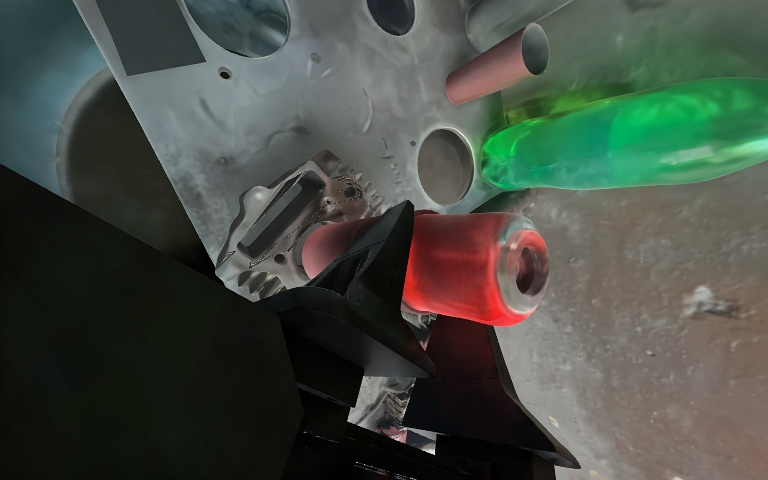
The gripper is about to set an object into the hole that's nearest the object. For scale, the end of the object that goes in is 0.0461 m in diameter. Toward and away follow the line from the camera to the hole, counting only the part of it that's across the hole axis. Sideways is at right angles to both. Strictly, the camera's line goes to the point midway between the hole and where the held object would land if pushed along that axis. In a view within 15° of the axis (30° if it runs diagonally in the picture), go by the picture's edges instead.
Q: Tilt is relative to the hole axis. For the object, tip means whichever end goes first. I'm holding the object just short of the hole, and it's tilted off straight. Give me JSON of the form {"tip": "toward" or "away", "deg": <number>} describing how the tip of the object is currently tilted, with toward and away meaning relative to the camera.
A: {"tip": "toward", "deg": 2}

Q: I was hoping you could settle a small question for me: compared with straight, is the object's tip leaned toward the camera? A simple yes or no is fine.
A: Yes

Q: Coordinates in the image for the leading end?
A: [333, 255]

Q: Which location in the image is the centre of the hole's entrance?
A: [328, 253]

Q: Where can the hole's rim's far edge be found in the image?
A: [353, 266]

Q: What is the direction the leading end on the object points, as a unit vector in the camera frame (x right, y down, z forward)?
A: [-0.59, 0.02, 0.80]

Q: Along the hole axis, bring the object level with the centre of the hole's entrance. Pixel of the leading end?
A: [328, 253]
